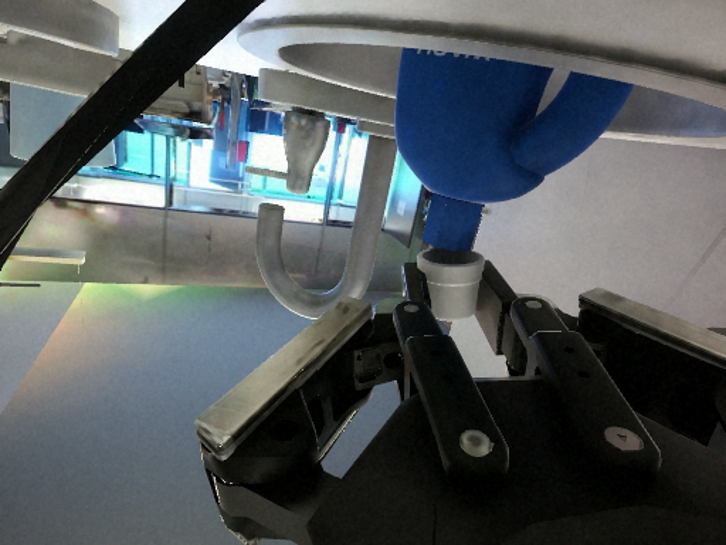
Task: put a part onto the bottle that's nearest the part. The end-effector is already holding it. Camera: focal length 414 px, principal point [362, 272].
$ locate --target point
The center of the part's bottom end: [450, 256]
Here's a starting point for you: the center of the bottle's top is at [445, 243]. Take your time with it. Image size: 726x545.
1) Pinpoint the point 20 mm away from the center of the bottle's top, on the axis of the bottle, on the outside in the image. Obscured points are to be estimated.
[433, 290]

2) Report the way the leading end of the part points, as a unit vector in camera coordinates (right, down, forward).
[-0.02, -0.95, -0.32]

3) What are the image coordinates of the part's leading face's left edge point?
[417, 254]

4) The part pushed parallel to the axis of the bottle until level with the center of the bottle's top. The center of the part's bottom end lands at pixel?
[452, 246]

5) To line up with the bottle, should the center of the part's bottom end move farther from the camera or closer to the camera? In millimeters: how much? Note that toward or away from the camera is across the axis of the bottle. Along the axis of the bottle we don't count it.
Can't tell exactly from this view: probably between 5 mm closer and 6 mm farther. A closer look or another angle would help.

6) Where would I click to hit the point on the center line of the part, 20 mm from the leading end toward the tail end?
[448, 303]

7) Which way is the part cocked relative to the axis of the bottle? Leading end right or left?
left

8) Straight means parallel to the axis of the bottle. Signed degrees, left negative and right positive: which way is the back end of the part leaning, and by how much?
+11°
